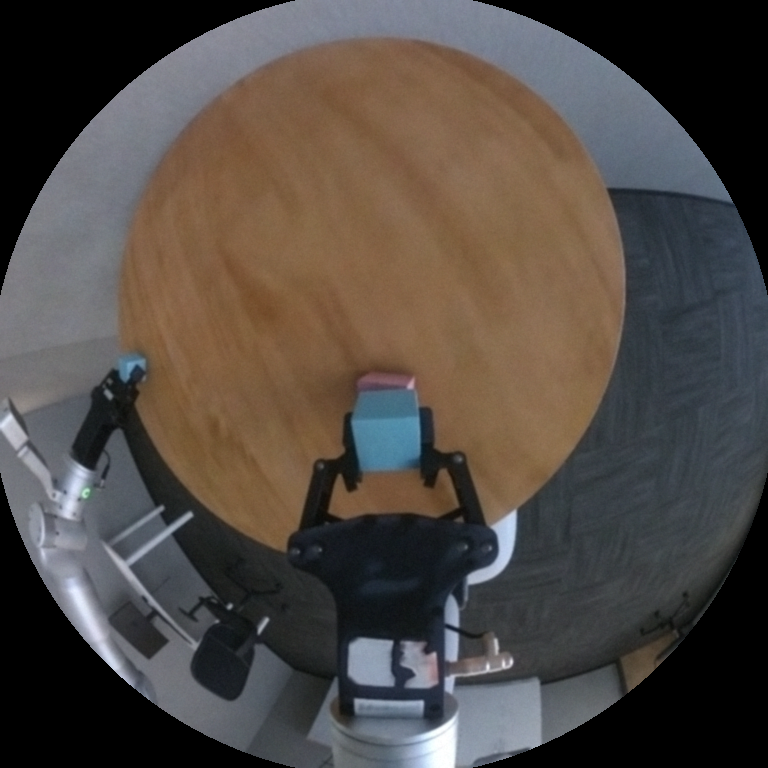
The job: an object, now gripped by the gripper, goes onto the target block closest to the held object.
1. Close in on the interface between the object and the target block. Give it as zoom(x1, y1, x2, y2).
zoom(320, 350, 450, 480)
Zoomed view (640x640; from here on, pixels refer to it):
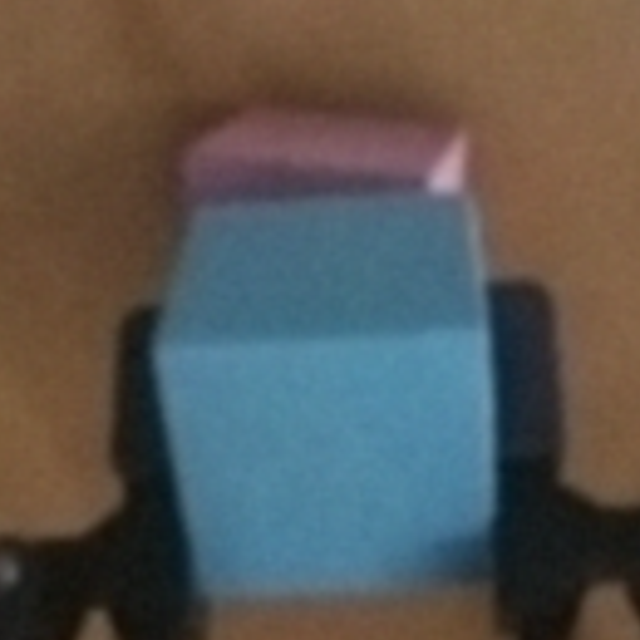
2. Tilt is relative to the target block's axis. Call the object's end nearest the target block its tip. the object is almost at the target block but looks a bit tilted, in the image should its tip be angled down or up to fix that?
its tip should be angled down.
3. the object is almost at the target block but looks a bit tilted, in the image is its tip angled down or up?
its tip is angled up.
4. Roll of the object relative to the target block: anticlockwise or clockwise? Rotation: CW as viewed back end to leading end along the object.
anticlockwise
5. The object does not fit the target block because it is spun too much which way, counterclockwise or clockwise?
counterclockwise
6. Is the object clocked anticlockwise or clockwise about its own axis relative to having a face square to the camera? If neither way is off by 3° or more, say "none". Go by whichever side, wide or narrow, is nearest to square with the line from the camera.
anticlockwise
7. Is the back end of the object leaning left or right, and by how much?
Right, 10°
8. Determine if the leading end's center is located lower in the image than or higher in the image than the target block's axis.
lower
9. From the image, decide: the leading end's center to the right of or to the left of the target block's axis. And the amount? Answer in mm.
right, 6.9 mm
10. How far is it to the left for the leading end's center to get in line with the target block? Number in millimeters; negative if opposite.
6.9
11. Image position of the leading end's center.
(343, 316)
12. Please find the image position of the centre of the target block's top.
(297, 286)
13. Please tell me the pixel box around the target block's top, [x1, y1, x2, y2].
[173, 148, 434, 420]
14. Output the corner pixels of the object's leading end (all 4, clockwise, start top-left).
(193, 204), (470, 186), (481, 418), (228, 431)
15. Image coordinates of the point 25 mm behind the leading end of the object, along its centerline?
(334, 445)
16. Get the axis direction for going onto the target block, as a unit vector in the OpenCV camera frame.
[0.23, -0.22, 0.95]
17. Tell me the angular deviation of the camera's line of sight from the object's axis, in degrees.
30°
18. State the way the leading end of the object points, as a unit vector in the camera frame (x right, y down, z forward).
[0.05, -0.40, 0.91]
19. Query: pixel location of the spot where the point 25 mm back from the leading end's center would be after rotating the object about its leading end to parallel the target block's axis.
(287, 400)
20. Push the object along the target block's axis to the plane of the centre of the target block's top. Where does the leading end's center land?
(354, 298)
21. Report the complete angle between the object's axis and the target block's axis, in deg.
15°
